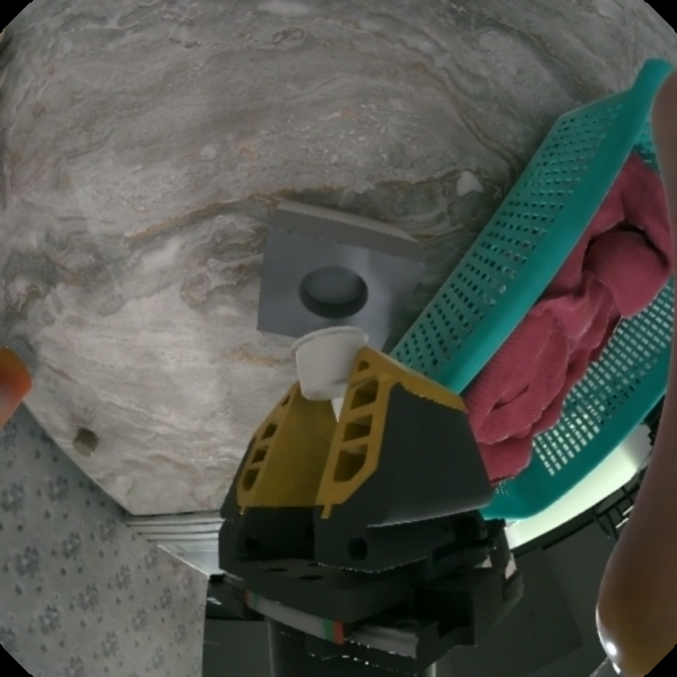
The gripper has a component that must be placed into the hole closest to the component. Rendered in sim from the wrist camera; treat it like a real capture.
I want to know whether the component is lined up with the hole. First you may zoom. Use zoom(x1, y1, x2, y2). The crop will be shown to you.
zoom(210, 190, 480, 460)
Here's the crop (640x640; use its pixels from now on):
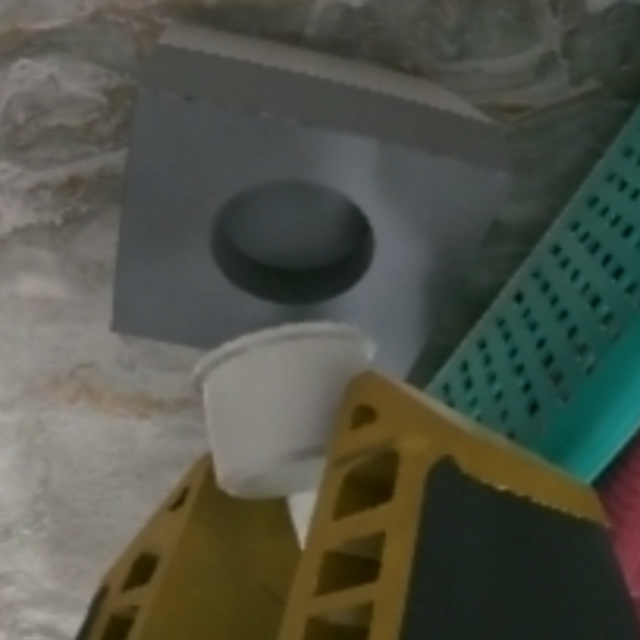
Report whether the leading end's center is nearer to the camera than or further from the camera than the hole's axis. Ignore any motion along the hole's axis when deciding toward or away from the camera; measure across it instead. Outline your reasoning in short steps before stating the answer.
Leading end at (283, 362), hole at (291, 246)
Gap along the axis ≈ 39.0 mm
Pushed straight in, it lands at (294, 222)
Its miss has a component of 24.0 px nearer to the camera
Scale that way ≈ 3.53 px/mm
Offset = 24.0 / 3.53 = 6.8 mm
Final answer: Nearer
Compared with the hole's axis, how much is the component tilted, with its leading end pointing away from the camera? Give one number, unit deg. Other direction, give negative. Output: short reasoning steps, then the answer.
If it were straight, the component would be seen about 50° from end-on
It's seen about 69° from end-on
Its back end leans 69 - 50 = 19° further from the camera, so its leading end points nearer to the camera
Final answer: -19
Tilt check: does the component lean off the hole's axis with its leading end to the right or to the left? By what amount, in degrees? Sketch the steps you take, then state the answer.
Leading end at (283, 362)
20 mm back along its center line: (306, 471)
If it were straight, that would be at (276, 458)
The difference has a component of 32.1 px to the right
At about 6.1 px/mm, that's 32.1 / 6.1 = 5.3 mm
Its back end leans asin(5.3 / 20) = 15° that way, so its leading end points to the left
Final answer: 15 deg left
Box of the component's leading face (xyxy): [191, 321, 373, 396]
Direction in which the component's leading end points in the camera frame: [-0.20, -0.91, 0.36]
